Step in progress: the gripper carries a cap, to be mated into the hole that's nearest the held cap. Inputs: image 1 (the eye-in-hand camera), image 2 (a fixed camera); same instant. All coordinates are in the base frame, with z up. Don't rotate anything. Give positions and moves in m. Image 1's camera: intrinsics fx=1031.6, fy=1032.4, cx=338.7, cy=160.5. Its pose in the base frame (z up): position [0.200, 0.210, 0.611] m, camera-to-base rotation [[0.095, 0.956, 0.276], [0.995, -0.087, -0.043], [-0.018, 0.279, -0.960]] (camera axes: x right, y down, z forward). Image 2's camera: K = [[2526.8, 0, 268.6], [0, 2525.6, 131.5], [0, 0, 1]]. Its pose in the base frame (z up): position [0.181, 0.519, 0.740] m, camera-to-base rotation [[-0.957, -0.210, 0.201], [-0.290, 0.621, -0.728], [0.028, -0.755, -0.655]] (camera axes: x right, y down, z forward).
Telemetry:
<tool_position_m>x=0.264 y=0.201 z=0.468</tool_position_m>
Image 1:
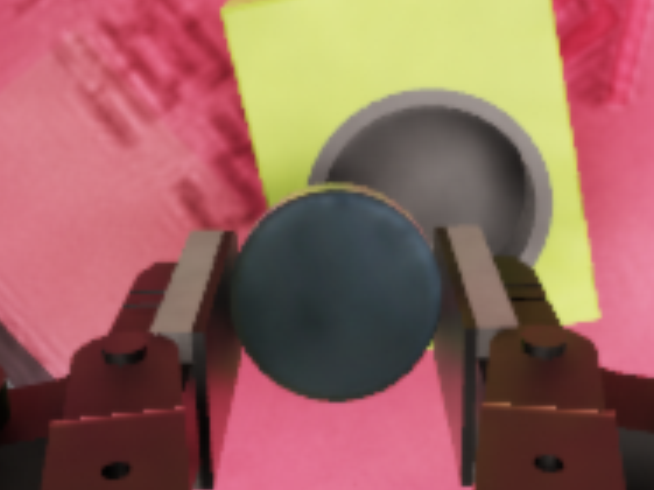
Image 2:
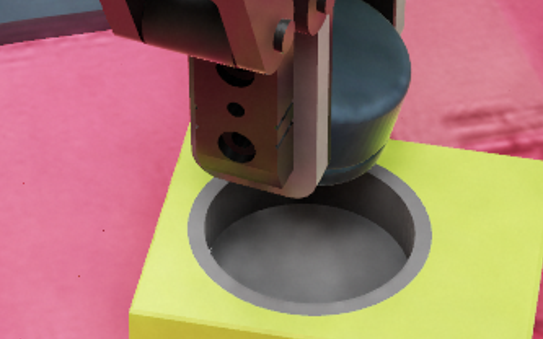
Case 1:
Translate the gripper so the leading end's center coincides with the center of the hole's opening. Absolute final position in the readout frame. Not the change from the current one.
x=0.257 y=0.217 z=0.458
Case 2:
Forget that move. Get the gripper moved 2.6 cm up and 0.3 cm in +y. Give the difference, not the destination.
x=0.000 y=0.003 z=0.026
